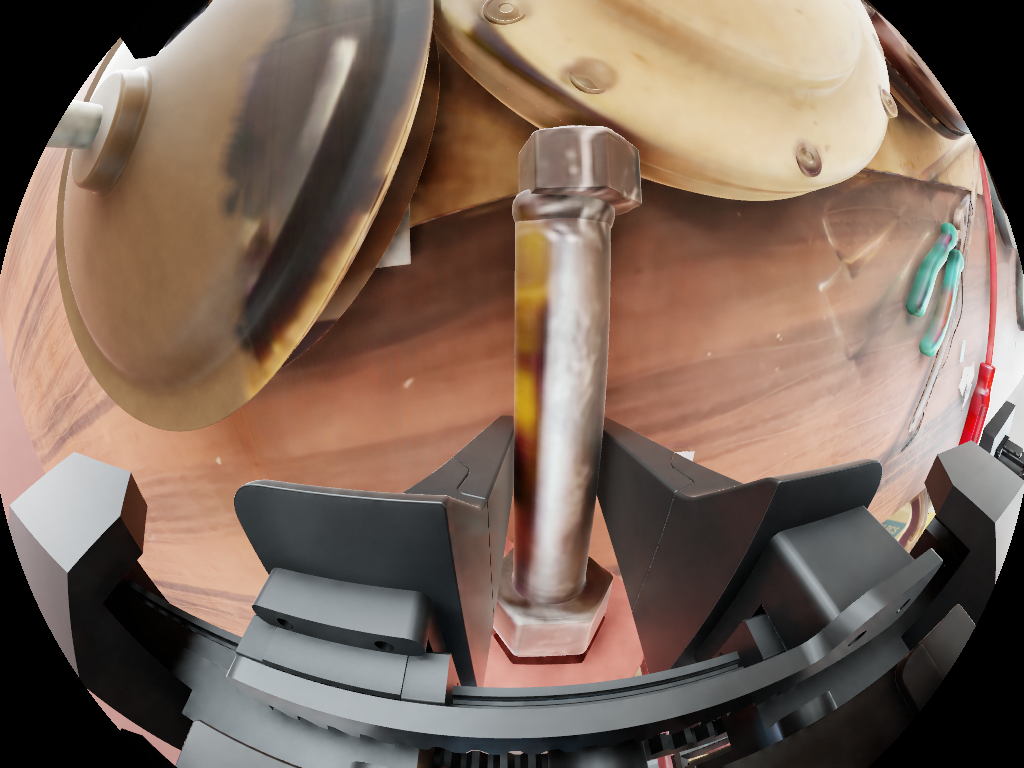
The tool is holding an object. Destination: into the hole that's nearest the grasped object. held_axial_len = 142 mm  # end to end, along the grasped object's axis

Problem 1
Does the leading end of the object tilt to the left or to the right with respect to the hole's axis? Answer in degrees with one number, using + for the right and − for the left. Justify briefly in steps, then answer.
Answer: Leading end at (545, 616)
50 mm back along its center line: (554, 500)
If it were straight, that would be at (568, 509)
The difference has a component of 15.6 px to the left
At about 3.64 px/mm, that's 15.6 / 3.64 = 4.3 mm
Its back end leans asin(4.3 / 50) = 5° that way, so its leading end points to the right
So: +5

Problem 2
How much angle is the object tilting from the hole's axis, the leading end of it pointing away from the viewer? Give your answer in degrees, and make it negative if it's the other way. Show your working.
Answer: If it were straight, the object would be seen about 36° from end-on
It's seen about 40° from end-on
Its back end leans 40 - 36 = 4° away from the viewer, so its leading end points toward the viewer
So: -4

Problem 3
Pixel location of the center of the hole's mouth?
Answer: (544, 618)

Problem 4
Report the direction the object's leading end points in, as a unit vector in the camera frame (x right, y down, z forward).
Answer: [0.00, 0.97, 0.23]

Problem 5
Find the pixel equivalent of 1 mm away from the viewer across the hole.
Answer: 2.2

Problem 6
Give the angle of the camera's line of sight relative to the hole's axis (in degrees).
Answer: 35°

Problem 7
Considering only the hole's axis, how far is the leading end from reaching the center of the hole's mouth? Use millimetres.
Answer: 2.2 mm

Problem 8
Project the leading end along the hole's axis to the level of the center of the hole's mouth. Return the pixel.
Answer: (544, 619)
